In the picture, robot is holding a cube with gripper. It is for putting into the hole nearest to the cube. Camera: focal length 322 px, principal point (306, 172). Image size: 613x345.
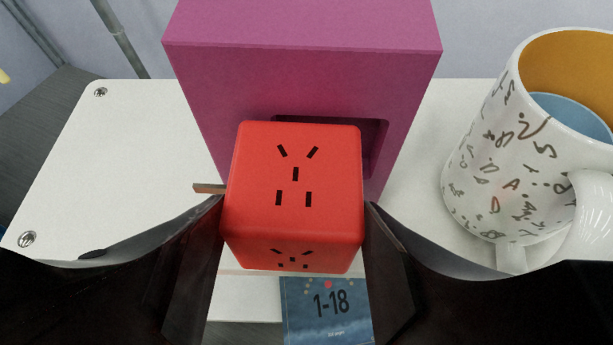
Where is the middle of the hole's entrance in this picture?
(326, 151)

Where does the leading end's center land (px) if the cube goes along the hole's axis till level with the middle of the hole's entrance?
(300, 146)

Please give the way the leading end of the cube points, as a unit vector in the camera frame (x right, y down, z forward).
[0.05, -0.86, 0.50]

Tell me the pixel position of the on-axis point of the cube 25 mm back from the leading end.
(297, 191)

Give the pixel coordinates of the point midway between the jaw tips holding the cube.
(294, 195)

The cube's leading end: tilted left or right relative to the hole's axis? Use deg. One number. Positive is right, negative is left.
0.0

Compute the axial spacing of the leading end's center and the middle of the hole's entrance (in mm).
4.3

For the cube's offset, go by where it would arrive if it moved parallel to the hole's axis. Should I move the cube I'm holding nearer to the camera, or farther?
I should move it farther.

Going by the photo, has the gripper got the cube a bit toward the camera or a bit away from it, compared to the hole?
A bit toward the camera, 3.6 mm.

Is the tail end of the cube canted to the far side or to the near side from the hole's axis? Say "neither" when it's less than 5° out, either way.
neither

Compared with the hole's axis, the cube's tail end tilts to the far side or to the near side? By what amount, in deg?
1.3° to the far side

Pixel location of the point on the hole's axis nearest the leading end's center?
(326, 157)

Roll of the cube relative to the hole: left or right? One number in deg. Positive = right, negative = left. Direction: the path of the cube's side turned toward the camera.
0.7

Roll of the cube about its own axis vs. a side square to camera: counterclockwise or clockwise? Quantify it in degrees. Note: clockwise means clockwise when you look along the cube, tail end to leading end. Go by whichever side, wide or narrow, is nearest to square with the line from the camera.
2.5° counterclockwise
